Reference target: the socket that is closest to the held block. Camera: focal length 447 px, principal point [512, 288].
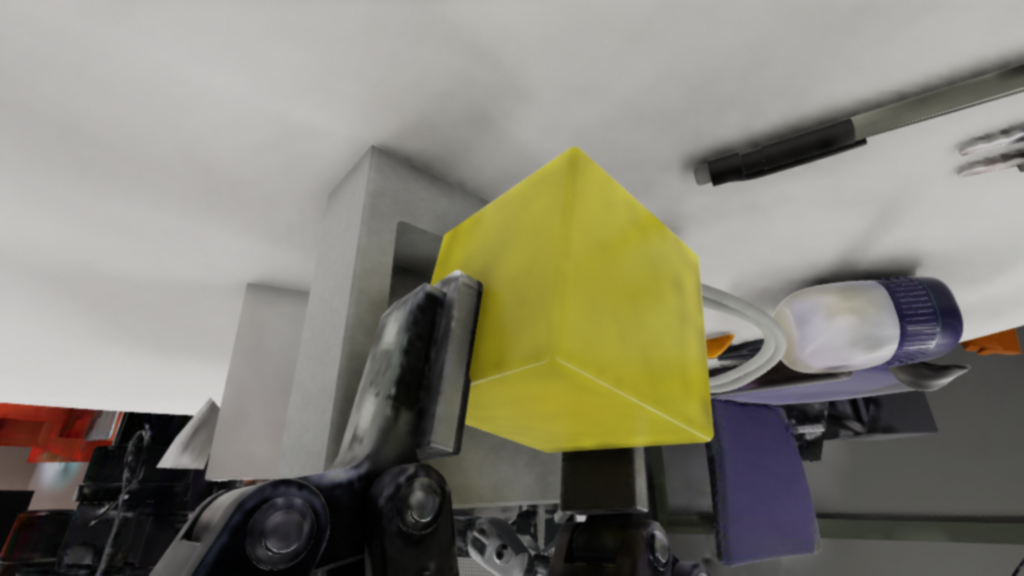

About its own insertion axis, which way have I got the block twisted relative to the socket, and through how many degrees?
Clockwise, through 12 degrees.
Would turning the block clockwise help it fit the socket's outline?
No.
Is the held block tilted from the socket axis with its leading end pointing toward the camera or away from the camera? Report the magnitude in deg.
0°
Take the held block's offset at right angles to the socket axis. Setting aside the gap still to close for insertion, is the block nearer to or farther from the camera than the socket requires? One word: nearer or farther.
nearer
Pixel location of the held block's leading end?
[494, 344]
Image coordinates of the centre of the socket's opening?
[461, 312]
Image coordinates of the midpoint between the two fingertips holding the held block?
[533, 326]
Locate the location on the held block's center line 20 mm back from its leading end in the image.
[545, 327]
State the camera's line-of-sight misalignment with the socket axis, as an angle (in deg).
39
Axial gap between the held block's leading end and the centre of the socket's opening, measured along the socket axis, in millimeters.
19 mm
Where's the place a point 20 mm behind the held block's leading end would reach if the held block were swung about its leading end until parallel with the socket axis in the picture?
[545, 327]
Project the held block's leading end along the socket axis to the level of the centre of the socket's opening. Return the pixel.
[456, 356]
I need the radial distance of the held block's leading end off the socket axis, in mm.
15
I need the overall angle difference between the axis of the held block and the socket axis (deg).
0
